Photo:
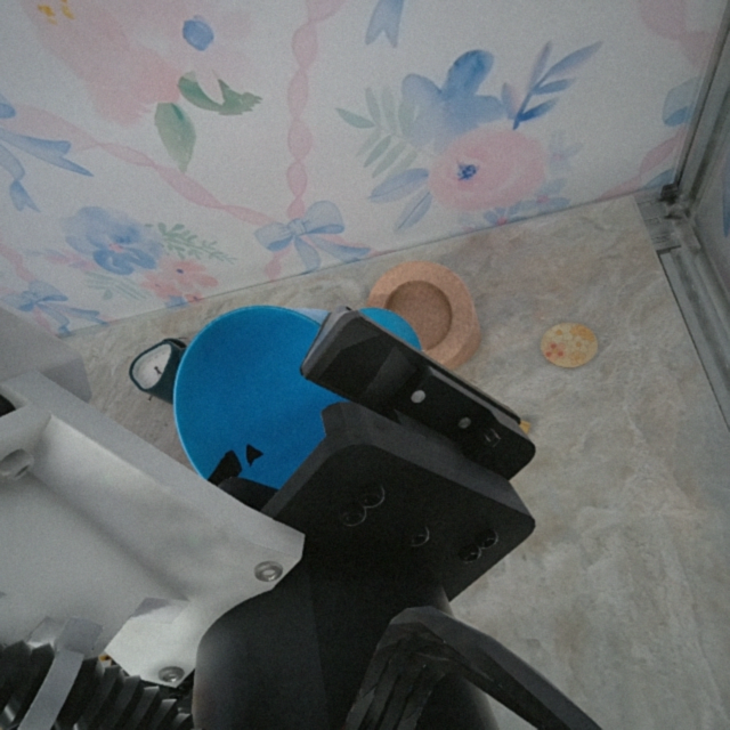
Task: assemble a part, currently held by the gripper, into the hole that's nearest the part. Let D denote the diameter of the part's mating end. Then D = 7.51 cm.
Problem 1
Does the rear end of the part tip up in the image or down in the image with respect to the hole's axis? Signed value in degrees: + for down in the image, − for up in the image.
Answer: -3
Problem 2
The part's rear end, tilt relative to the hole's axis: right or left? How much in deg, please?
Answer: 5° right
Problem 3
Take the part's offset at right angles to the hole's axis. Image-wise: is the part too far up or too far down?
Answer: Too far down
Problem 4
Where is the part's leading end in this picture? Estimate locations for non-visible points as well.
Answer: (373, 357)
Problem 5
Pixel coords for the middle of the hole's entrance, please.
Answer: (416, 316)
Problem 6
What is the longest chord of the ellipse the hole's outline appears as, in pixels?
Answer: 71
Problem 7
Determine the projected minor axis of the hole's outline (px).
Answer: 69
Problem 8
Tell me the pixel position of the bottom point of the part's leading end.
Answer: (372, 405)
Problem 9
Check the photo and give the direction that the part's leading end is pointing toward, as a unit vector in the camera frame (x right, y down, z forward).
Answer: [0.27, -0.14, 0.95]
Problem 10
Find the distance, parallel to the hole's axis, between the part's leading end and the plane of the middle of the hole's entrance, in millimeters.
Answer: Unclear when looking along the axis: about 128 to 175 mm. A look from the side would settle it.
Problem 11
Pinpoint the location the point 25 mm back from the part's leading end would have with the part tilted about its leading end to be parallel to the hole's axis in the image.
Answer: (361, 363)
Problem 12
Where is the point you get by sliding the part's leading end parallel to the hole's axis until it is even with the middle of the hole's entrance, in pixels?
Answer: (420, 332)
